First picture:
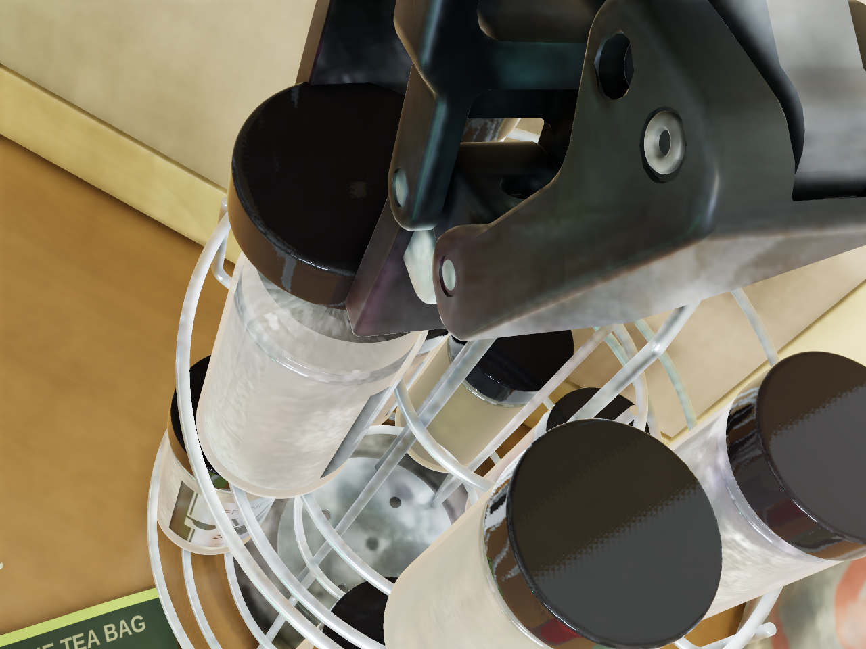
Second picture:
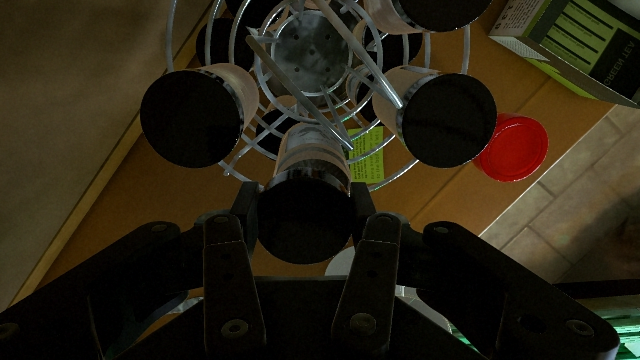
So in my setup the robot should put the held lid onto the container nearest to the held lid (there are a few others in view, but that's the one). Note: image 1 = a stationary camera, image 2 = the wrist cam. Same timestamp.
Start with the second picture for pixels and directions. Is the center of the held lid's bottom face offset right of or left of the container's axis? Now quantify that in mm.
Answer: Left, 4.5 mm
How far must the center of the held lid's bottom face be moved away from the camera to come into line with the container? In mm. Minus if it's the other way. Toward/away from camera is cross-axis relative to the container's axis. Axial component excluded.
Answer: -2.7
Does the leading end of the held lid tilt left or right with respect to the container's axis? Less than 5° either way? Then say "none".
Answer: none
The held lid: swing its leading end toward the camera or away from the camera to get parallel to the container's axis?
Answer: Away
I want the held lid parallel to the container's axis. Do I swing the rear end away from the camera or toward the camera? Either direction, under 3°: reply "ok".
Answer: Toward
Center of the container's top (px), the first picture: (336, 289)
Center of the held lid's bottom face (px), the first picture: (345, 209)
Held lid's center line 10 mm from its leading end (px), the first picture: (354, 178)
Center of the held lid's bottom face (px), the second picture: (304, 210)
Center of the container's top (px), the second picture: (312, 187)
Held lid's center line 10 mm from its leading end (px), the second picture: (304, 221)
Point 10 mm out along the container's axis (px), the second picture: (312, 194)
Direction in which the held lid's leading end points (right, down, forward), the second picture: [-0.03, -0.40, 0.91]
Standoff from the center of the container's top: 23.7 mm
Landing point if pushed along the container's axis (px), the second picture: (304, 192)
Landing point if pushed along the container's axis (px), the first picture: (319, 272)
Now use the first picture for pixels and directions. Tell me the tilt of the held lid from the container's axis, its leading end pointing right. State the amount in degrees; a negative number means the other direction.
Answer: 3.7
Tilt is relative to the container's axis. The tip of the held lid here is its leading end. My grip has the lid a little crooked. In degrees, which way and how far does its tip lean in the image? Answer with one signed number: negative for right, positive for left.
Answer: -3.7°
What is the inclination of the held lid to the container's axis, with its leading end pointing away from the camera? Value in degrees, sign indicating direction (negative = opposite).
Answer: 1.5
